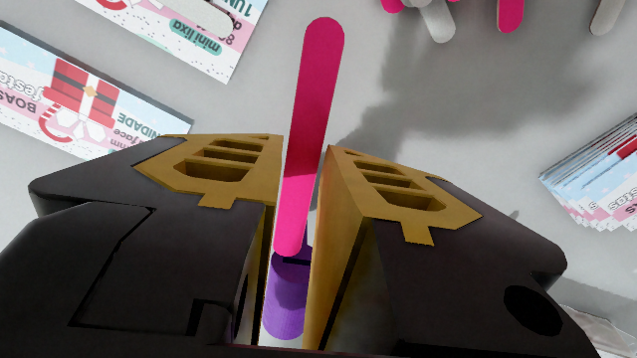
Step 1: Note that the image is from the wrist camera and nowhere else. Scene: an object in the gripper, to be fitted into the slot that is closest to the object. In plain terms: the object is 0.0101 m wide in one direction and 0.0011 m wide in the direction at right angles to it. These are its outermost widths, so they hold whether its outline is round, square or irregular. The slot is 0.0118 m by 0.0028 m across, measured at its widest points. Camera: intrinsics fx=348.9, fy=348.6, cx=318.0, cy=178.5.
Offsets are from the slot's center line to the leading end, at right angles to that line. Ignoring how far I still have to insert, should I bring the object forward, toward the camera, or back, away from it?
I should bring it back.
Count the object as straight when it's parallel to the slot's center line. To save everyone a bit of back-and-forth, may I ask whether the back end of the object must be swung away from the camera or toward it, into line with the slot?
Toward
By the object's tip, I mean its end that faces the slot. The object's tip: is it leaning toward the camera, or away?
toward
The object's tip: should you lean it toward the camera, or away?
away
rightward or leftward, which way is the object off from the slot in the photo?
leftward
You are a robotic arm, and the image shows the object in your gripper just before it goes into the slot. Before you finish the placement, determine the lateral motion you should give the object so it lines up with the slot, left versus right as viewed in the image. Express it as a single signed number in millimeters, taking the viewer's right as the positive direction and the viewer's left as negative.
+5.2 mm
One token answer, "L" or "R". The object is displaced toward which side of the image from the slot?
L
